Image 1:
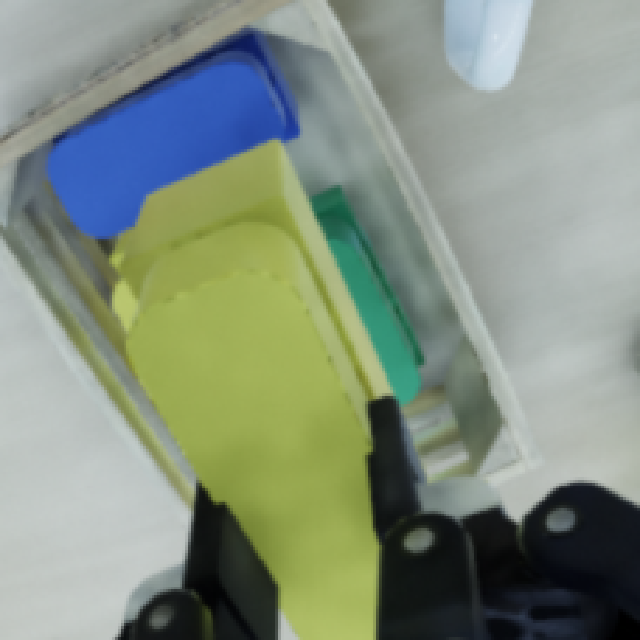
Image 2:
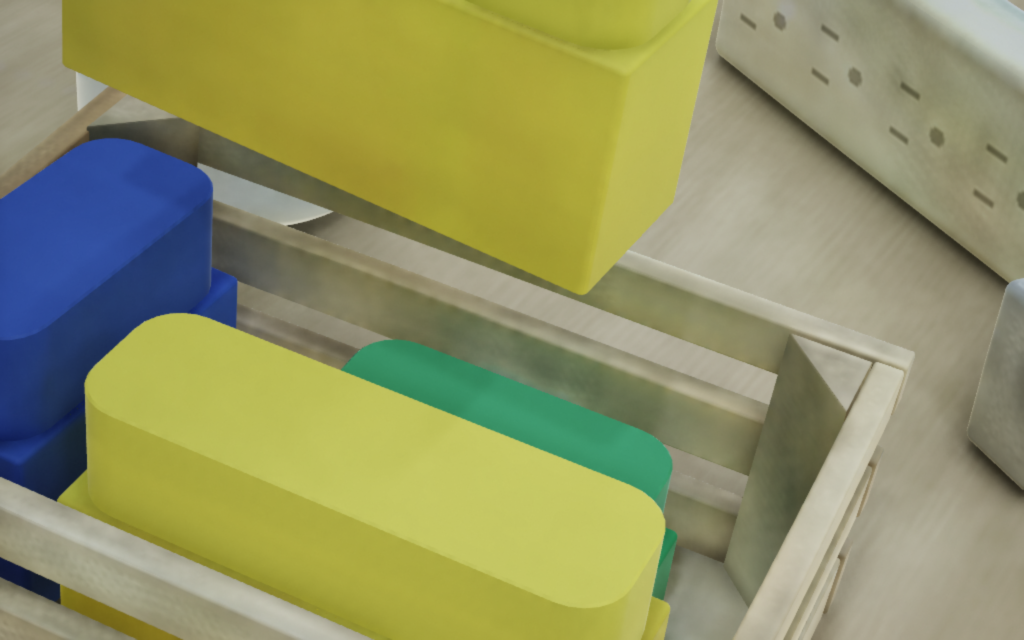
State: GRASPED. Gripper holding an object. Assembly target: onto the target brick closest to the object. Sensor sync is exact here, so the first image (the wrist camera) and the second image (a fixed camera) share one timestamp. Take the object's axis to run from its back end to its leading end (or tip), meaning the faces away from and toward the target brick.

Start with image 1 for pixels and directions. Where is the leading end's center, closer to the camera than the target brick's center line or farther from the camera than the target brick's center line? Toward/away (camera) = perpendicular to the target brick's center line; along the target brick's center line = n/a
Closer
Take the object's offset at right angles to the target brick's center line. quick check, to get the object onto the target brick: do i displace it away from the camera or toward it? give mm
away from the camera, 24.2 mm
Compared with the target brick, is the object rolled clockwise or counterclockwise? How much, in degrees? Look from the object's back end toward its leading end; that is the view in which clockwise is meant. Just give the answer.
Clockwise, 4°
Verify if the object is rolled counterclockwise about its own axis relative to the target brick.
No
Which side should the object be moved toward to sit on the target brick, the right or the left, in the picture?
right
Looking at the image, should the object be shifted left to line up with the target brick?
No
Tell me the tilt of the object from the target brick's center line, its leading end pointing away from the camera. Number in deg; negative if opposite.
-1
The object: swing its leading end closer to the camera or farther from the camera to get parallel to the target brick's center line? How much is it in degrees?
Farther, 1°
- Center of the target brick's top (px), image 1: (347, 336)
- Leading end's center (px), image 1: (300, 349)
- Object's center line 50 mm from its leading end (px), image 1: (309, 484)
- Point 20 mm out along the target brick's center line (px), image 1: (352, 369)
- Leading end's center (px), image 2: (364, 132)
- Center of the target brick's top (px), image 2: (494, 430)
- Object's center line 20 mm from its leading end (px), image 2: (375, 20)
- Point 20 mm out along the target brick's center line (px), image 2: (506, 338)
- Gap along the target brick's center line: 51.6 mm
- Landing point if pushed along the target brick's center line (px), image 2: (346, 384)
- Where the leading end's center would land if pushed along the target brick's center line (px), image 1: (297, 264)
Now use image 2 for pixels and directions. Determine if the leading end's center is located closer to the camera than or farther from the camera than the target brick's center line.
Farther
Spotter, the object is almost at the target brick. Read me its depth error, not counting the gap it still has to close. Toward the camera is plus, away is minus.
-8.2 mm
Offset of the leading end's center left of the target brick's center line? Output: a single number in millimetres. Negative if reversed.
25.9
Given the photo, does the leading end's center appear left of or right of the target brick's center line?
Left
